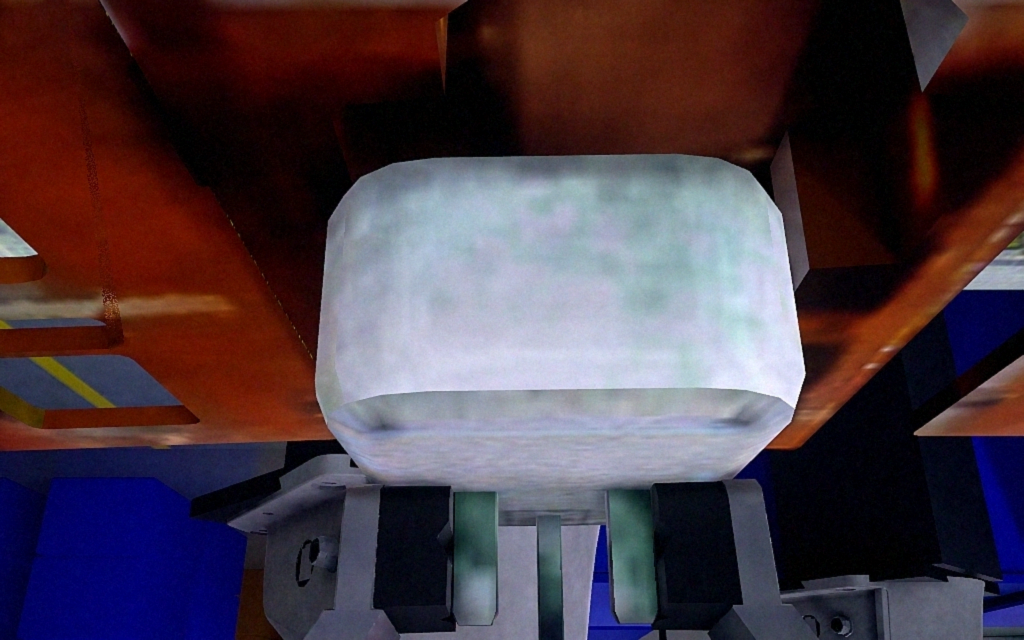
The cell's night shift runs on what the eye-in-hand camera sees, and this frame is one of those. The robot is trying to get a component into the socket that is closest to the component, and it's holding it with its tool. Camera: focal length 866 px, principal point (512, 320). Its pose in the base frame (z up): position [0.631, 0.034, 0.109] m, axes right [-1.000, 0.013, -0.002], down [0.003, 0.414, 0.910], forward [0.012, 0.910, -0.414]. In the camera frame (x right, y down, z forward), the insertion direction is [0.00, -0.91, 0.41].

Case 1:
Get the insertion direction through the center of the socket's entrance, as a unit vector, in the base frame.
[0.00, 0.00, -1.00]
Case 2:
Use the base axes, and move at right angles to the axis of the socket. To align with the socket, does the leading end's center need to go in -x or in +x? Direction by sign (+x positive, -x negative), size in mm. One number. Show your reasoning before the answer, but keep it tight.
Move right ≈ 17.4 mm, along [-0.99, -0.10, 0.00]
Move away from the camera ≈ -4.0 mm, along [-0.10, 0.99, 0.00]
x: 17.4 × -0.99 + -4.0 × -0.1 = -16.8 mm
=> -16.8
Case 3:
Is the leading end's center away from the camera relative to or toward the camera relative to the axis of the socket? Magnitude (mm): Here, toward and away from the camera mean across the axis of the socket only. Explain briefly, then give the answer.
Leading end at (547, 285), socket at (656, 197)
Gap along the axis ≈ 12.2 mm
Pushed straight in, it lands at (546, 217)
Its miss has a component of 13.3 px away from the camera
Scale that way ≈ 3.37 px/mm
Offset = 13.3 / 3.37 = 3.9 mm
=> away, 3.9 mm
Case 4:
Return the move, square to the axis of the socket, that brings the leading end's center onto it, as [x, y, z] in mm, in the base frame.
[-16.9, -5.8, 0.0]
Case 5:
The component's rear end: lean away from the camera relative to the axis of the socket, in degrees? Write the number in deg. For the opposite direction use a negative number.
2
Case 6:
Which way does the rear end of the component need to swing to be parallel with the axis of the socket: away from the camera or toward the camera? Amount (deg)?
toward, 2 degrees
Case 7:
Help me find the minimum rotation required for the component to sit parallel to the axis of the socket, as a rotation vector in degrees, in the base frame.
[2, 1, 0]
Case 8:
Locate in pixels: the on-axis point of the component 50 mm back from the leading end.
(556, 629)
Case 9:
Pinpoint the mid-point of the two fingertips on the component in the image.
(550, 486)
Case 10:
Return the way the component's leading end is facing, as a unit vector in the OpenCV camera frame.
[-0.01, -0.92, 0.39]
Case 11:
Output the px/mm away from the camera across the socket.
3.5
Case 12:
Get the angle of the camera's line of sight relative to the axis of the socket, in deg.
58 degrees
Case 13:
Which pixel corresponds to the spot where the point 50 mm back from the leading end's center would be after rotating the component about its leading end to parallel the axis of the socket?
(552, 628)
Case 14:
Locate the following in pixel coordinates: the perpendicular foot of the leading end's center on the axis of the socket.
(662, 267)
